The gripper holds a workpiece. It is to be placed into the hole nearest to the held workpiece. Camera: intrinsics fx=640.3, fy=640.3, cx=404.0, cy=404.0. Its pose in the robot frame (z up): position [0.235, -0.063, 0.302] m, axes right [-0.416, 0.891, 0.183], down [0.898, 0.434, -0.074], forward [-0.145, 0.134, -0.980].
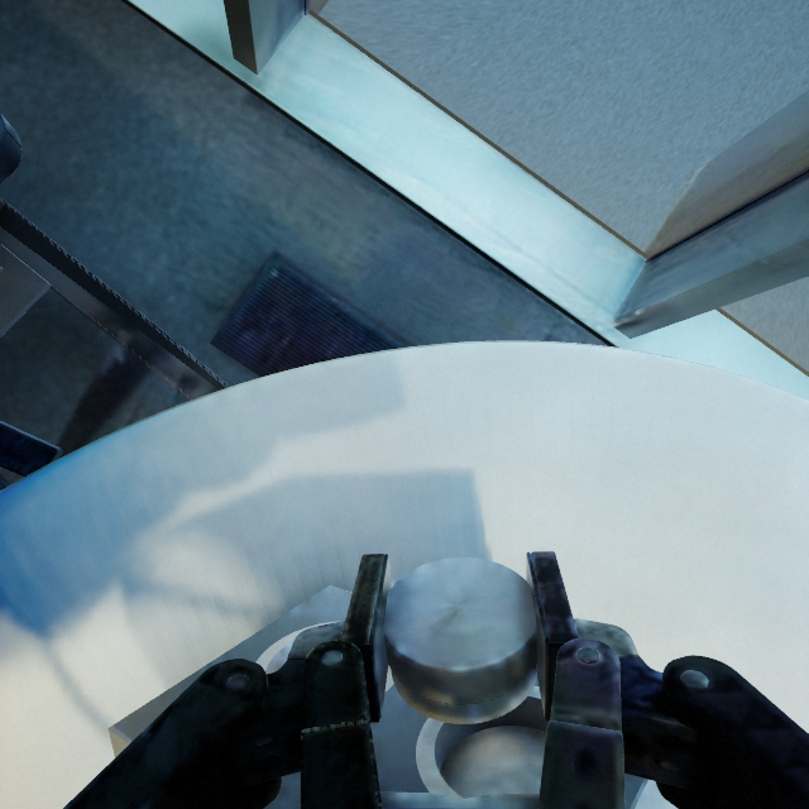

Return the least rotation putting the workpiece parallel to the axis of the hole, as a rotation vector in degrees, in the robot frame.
[5, -9, -3]
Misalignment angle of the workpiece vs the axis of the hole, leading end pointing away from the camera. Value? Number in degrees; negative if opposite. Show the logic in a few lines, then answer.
If it were straight, the workpiece would be seen about 55° from end-on
It's seen about 44° from end-on
Its tail end leans 55 - 44 = 11° towards the camera, so its leading end points away from the camera
Final answer: +11
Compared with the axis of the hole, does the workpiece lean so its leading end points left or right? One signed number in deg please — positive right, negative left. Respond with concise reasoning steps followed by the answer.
Leading end at (464, 660)
10 mm back along its center line: (461, 630)
If it were straight, that would be at (461, 625)
The difference has a component of 0.0 px left
At about 3.97 px/mm, that's 0.0 / 3.97 = 0.0 mm
Its tail end leans asin(0.0 / 10) = 0° that way
Final answer: 0
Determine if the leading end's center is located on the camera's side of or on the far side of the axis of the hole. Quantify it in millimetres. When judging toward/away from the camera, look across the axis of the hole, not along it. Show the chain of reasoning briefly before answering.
Leading end at (464, 660), hole at (512, 747)
Gap along the axis ≈ 24.8 mm
Pushed straight in, it lands at (471, 741)
Its miss has a component of 6.5 px away from the camera
Scale that way ≈ 2.86 px/mm
Offset = 6.5 / 2.86 = 2.3 mm
Final answer: 2.3 mm to the far side
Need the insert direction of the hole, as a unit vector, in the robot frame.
[0.80, 0.54, -0.28]
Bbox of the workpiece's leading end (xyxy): [391, 608, 538, 724]
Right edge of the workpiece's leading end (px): (538, 657)
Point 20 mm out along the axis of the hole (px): (507, 680)
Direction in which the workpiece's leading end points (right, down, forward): [0.11, 0.90, 0.41]
